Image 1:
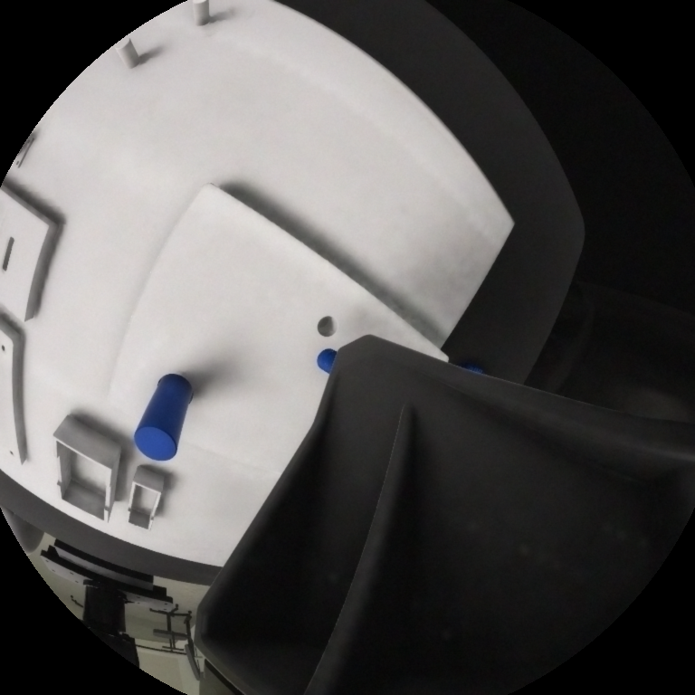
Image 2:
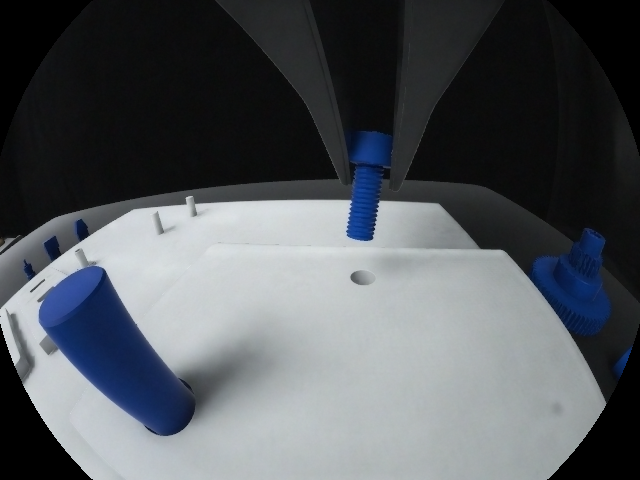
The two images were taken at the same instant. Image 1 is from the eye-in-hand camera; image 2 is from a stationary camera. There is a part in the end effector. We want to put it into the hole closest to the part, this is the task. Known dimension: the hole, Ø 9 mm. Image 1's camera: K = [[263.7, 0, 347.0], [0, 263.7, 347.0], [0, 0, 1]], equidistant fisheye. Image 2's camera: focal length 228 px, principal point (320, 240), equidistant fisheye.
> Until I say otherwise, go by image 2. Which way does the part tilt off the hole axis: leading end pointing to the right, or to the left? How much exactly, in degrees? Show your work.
Leading end at (359, 236)
20 mm back along its center line: (370, 165)
If it were straight, that would be at (360, 165)
The difference has a component of 9.4 px to the right
At about 3.82 px/mm, that's 9.4 / 3.82 = 2.5 mm
Its tail end leans asin(2.5 / 20) = 7° that way, so its leading end points to the left
Answer: left, 7°

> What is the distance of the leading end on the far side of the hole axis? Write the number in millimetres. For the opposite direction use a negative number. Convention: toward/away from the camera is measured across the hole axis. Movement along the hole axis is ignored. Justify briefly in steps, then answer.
Image 2: leading end at (359, 236), hole at (363, 277)
Image 1: leading end at (326, 359), hole at (327, 326)
Let g be the gap along the axis, d the offset away from image 2's camera, and s the offset to the right in image 2
s ≈ -1.9 mm
In image 2 it looks 11.3 mm out along the axis: 0.8 g + 0.6 d + 0.01 s = 11.3
In image 1 it looks 8.7 mm across the axis (down is positive): -0.99 d - 0.15 s = 8.7
Solving: g = 20.5 mm, d = -8.5 mm
Answer: -8.5

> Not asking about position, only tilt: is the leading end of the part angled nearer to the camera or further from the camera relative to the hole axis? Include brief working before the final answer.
If it were straight, the part would be seen about 63° from end-on
It's seen about 75° from end-on
Its tail end leans 75 - 63 = 12° further from the camera, so its leading end points nearer to the camera
Answer: nearer
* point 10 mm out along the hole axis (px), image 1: (335, 333)
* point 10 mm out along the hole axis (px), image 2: (364, 253)
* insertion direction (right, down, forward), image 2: [0.05, 0.89, 0.46]
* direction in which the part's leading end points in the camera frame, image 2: [-0.11, 0.95, 0.29]
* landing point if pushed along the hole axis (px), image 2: (356, 291)
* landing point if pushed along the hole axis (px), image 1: (312, 340)

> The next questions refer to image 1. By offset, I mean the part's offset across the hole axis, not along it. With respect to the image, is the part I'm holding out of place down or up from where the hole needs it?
down

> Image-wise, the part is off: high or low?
Low

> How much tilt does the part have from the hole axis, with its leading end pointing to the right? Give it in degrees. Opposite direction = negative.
-13

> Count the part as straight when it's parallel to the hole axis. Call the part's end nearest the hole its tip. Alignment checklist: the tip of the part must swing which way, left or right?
right

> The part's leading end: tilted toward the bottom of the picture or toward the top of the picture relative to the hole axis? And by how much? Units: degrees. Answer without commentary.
down, 5°
